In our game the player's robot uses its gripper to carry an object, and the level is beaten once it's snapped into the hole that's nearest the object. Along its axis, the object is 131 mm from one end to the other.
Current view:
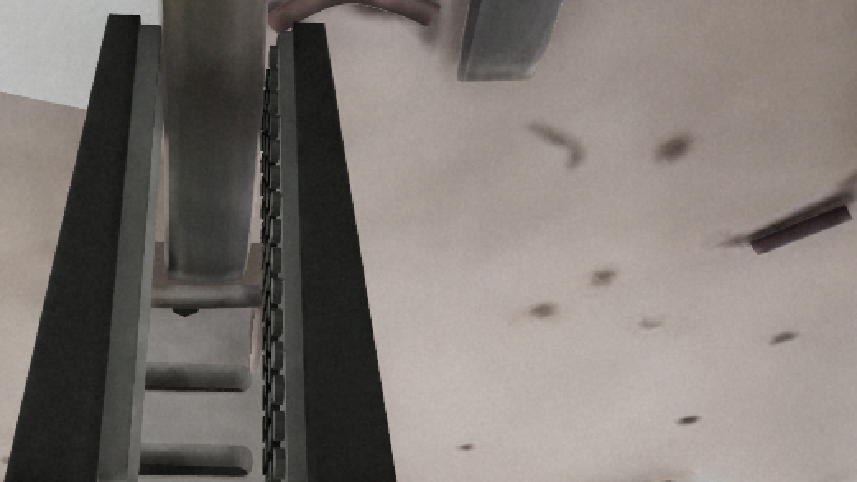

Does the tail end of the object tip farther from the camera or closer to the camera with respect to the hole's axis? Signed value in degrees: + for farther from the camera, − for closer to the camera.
7
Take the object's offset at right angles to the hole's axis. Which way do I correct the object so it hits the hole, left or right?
left
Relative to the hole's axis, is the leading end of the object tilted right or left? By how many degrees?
0°
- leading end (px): (195, 370)
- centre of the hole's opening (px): (181, 377)
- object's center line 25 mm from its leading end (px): (198, 292)
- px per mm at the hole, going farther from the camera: 4.2
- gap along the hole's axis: 3.1 mm
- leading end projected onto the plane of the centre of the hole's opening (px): (195, 377)
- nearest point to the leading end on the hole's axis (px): (182, 370)
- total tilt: 7°
